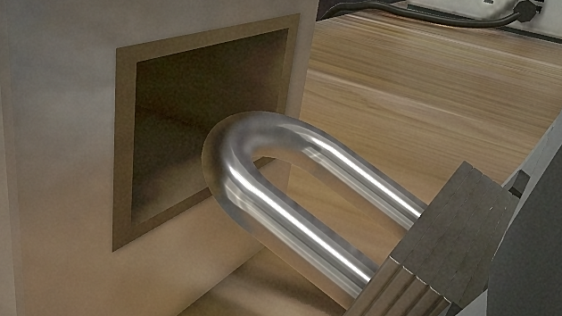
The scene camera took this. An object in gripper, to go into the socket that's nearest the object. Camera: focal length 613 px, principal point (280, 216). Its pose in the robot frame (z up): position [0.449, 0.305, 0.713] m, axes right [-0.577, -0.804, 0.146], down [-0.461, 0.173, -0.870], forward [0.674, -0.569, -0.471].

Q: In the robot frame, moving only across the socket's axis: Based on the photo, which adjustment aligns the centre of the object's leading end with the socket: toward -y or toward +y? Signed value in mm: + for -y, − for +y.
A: 1
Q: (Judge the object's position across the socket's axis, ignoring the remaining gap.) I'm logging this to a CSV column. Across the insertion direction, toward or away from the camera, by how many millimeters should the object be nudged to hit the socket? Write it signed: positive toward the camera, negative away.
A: -1
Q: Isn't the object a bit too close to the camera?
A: Yes
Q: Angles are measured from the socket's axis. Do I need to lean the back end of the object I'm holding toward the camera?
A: Yes.
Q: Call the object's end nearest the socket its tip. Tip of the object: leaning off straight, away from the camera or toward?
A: Toward
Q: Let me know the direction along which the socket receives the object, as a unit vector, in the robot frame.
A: [0.90, 0.43, 0.00]
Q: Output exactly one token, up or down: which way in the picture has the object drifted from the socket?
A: down
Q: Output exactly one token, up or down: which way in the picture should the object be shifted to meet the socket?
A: up
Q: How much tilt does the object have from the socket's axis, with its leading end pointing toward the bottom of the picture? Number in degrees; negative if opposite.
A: -17
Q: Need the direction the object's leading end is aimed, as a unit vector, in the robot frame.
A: [0.85, 0.42, 0.32]
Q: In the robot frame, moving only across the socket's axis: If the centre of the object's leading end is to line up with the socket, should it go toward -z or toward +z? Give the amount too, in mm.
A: 0 mm
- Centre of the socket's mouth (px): (218, 117)
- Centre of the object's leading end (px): (221, 124)
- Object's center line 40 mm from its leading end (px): (411, 266)
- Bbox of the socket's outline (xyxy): [130, 27, 288, 229]
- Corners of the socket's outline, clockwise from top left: (136, 62), (288, 27), (270, 152), (130, 229)
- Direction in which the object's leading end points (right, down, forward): [-0.78, -0.60, 0.19]
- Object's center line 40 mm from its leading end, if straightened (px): (444, 202)
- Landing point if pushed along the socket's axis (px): (212, 121)
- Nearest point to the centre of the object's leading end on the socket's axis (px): (226, 120)
